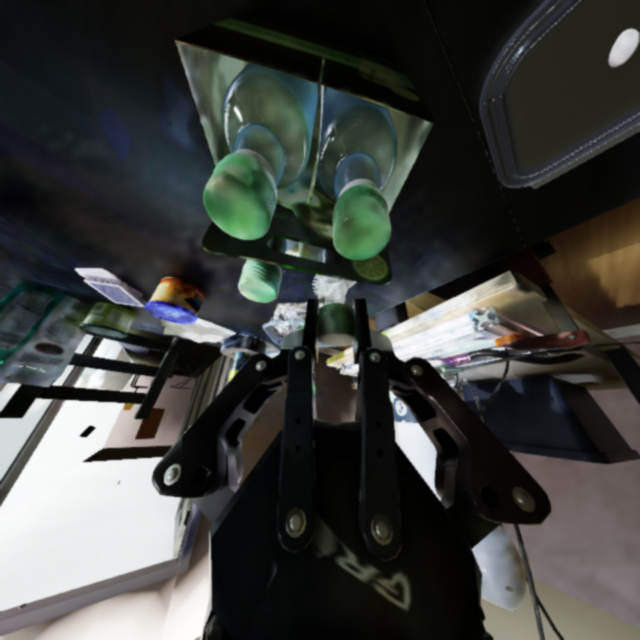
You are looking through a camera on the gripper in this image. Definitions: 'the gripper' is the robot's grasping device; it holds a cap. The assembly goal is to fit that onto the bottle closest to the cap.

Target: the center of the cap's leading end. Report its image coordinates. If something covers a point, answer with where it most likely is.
(336, 312)
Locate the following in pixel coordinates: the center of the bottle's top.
(330, 302)
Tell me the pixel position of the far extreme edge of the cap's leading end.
(335, 321)
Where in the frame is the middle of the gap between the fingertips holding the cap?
(335, 307)
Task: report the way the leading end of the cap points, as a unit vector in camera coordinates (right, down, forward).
[0.05, -0.89, 0.46]
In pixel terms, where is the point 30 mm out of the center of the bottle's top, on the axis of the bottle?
(329, 341)
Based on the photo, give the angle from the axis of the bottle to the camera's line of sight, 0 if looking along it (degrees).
56.8
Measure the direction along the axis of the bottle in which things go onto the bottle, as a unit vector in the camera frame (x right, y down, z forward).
[0.05, -0.88, 0.46]
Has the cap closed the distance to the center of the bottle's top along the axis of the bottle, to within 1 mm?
no
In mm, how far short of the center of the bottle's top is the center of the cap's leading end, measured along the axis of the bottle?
9 mm
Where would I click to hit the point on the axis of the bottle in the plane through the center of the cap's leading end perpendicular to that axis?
(330, 313)
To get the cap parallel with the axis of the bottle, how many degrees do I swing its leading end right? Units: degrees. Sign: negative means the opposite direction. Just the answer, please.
+0.1
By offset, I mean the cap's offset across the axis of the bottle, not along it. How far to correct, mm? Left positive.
4 mm
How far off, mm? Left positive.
-4 mm
